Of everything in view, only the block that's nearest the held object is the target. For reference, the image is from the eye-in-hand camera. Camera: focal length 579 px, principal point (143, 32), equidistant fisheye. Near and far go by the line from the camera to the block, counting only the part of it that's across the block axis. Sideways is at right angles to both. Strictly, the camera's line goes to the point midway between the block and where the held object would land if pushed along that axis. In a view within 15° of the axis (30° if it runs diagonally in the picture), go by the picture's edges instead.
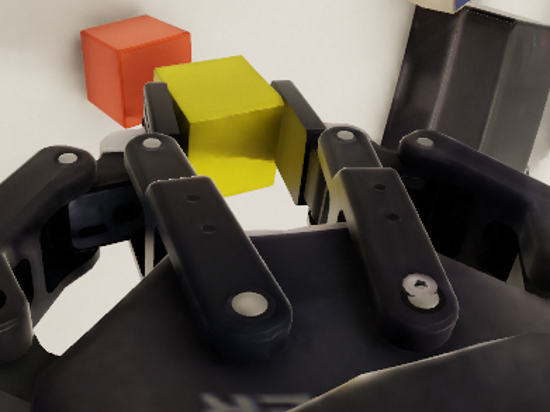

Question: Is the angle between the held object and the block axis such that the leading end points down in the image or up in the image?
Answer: Up

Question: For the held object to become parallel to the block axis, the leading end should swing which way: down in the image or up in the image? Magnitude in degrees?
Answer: Down, 16 deg

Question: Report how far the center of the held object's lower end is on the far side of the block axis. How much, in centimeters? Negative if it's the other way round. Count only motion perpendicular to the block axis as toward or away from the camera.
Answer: 0.02

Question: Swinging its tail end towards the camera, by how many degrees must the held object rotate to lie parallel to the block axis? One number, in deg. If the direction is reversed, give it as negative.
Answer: -6

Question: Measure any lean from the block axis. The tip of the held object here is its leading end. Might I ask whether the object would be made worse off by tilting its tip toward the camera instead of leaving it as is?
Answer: No

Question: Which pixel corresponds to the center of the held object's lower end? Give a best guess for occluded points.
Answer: (196, 101)

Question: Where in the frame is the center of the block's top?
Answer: (159, 81)

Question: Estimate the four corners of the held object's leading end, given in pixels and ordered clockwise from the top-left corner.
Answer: (153, 67), (242, 53), (233, 131), (152, 147)

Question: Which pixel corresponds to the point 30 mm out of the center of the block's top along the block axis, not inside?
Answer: (213, 110)

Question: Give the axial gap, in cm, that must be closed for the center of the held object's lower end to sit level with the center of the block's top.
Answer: 2.13 cm

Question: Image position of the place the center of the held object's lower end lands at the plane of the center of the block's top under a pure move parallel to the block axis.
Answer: (159, 81)
